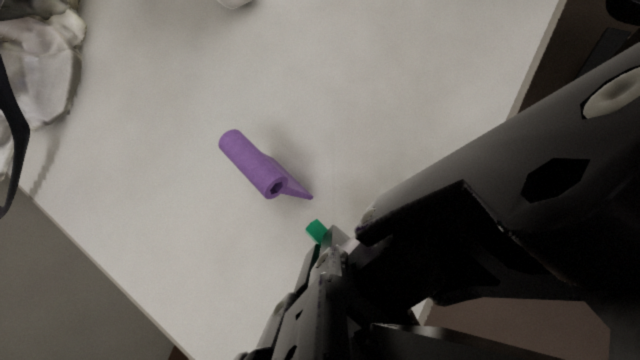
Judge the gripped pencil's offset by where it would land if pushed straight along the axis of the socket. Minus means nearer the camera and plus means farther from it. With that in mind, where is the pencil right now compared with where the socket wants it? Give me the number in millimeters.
-10.8 mm
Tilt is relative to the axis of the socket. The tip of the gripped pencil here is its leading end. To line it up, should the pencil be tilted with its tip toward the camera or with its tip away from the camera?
Tilt it 6° with its tip away from the camera.
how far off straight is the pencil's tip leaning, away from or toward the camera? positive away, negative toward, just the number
-6°
